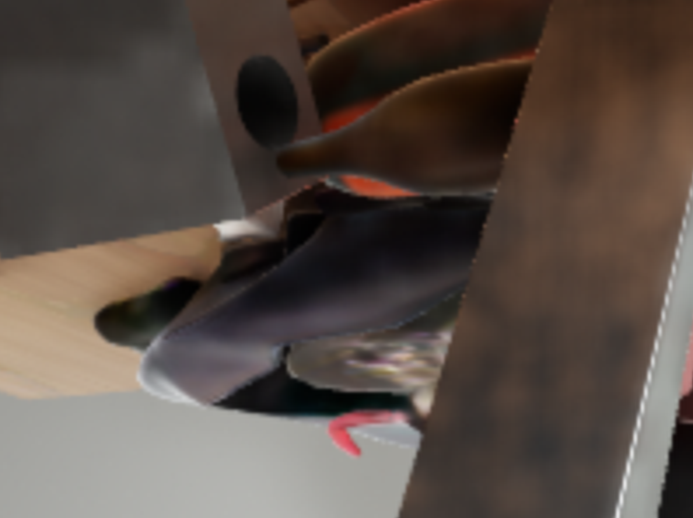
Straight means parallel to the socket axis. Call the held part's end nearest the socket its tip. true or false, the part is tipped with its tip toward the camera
false

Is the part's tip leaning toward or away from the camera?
It's leaning away from the camera.

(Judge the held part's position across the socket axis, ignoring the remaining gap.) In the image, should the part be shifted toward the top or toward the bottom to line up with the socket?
Toward the top

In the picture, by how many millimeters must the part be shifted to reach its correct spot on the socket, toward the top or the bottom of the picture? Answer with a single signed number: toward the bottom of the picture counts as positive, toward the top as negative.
-9.0 mm
